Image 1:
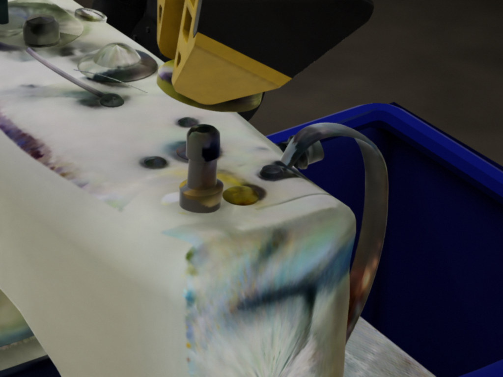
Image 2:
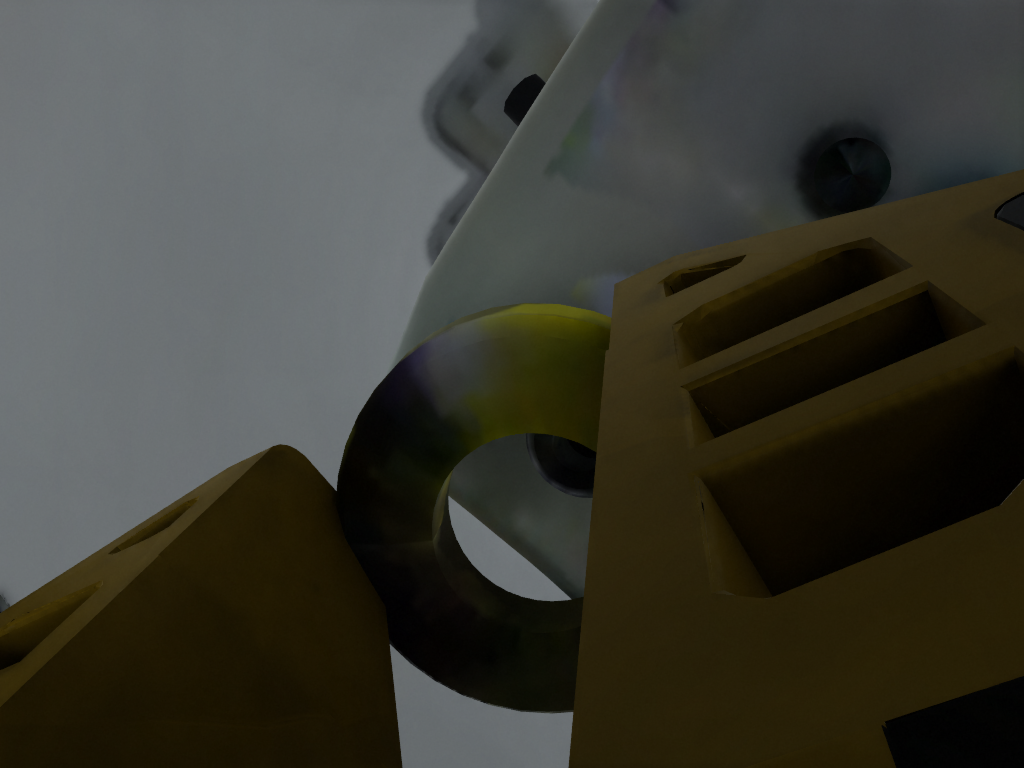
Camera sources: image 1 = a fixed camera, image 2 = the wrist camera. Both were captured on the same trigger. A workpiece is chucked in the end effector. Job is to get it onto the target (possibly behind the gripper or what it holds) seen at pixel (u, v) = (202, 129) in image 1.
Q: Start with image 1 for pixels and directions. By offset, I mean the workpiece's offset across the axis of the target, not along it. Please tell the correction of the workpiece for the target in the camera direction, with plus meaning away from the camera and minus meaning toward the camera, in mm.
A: +1 mm

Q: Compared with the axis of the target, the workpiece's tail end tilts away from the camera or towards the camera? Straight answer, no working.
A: away

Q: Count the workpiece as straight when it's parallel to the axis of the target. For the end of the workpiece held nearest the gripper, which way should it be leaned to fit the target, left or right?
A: left

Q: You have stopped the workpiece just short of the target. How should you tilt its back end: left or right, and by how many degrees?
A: Left, 10°
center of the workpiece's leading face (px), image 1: (208, 91)
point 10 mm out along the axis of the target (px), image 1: (202, 103)
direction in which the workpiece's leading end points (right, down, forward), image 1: [-0.19, 0.88, 0.43]
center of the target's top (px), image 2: (579, 444)
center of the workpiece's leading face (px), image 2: (541, 507)
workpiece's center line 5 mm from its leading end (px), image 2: (534, 533)
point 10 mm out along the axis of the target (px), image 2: (560, 468)
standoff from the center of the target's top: 15 mm
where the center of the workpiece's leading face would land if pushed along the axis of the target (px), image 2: (572, 465)
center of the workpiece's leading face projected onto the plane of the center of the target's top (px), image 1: (208, 130)

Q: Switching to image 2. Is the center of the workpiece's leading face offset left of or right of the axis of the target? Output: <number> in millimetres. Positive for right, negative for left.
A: -1

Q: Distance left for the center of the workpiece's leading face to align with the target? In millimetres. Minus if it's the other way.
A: -1
